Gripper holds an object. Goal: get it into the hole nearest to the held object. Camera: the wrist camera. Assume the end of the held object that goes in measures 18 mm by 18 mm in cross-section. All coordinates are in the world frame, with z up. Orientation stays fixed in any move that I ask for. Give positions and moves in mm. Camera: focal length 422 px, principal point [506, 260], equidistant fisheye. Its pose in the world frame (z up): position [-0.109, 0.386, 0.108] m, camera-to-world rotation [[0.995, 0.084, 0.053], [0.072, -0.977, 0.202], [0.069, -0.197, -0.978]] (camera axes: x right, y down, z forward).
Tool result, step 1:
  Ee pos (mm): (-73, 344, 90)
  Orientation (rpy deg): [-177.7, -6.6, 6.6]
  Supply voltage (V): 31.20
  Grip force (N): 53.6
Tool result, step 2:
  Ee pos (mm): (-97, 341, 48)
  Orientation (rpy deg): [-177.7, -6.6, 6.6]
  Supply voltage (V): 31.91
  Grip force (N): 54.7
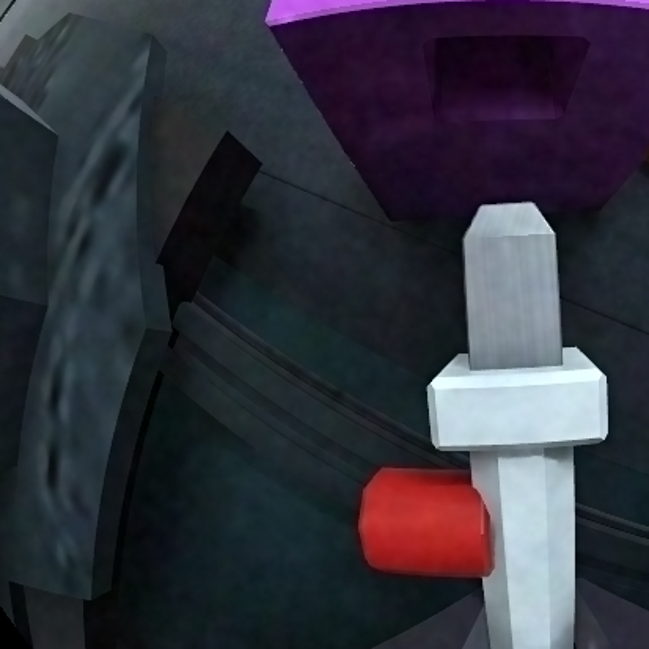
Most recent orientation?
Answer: [-177.7, -6.6, 6.6]
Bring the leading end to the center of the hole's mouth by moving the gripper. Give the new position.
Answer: (-99, 359, 48)
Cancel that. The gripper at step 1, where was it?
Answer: (-73, 344, 90)
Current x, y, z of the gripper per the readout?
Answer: (-97, 341, 48)
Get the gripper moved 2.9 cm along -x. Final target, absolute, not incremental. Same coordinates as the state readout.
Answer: (-126, 341, 48)
